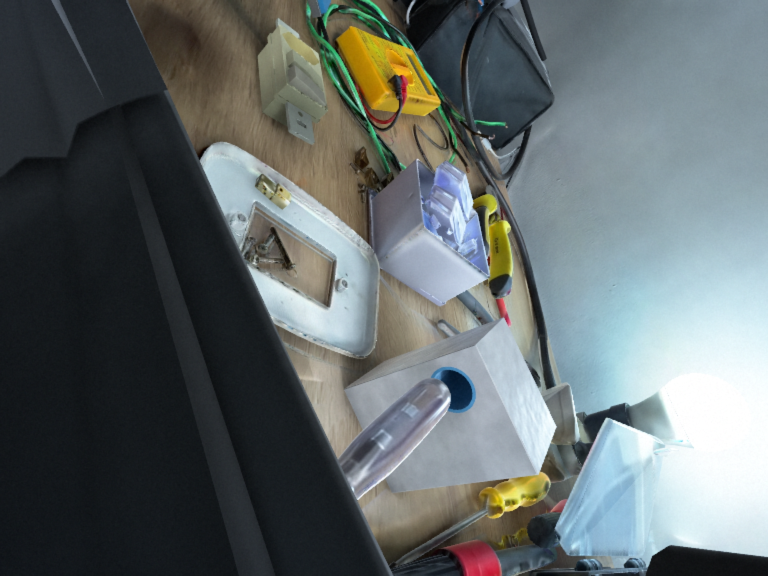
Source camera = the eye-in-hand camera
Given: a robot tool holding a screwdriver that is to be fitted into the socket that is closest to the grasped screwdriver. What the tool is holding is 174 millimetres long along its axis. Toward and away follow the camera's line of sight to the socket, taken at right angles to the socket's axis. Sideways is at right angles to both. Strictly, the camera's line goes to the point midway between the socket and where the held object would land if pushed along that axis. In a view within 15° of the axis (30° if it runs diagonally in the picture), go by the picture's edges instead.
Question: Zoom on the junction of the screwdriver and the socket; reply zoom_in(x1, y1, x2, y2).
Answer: zoom_in(340, 330, 490, 480)
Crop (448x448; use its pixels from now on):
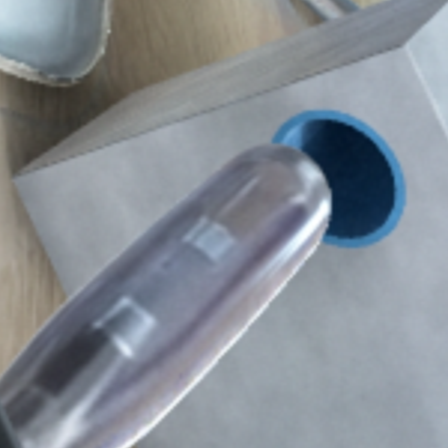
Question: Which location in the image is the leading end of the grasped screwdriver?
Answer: (287, 187)
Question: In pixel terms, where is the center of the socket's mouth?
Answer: (334, 179)
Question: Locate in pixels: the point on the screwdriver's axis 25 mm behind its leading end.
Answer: (208, 265)
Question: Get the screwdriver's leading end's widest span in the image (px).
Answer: 103
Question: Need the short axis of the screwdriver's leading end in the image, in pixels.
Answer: 82
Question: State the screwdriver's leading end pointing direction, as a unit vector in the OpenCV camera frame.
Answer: [0.52, -0.20, 0.83]
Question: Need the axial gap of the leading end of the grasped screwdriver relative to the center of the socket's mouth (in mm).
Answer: 11
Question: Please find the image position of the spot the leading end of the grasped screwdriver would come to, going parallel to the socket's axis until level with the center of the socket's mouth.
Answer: (317, 156)
